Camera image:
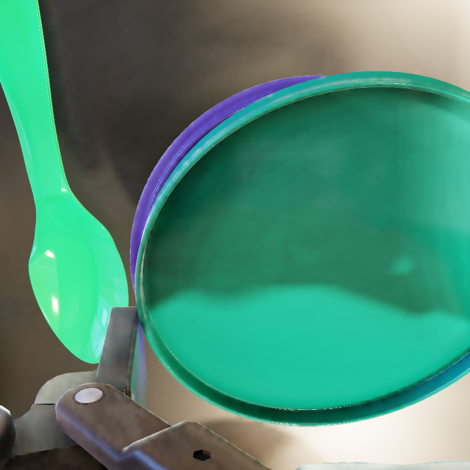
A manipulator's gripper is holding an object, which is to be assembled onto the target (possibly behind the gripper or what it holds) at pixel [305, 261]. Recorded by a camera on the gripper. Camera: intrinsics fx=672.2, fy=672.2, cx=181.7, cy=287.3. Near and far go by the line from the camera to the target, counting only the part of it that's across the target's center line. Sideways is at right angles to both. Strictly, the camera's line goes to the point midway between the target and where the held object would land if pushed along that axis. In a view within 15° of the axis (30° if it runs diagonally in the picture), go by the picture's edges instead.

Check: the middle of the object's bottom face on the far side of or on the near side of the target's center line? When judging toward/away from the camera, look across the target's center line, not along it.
Near side

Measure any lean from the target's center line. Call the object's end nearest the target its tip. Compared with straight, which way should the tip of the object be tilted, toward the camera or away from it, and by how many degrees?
Away from the camera, 16°
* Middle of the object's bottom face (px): (334, 266)
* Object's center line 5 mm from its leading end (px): (339, 278)
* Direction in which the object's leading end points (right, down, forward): [-0.01, -0.58, 0.81]
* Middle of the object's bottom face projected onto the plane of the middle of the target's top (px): (322, 247)
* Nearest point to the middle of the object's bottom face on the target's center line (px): (316, 281)
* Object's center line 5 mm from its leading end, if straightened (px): (339, 272)
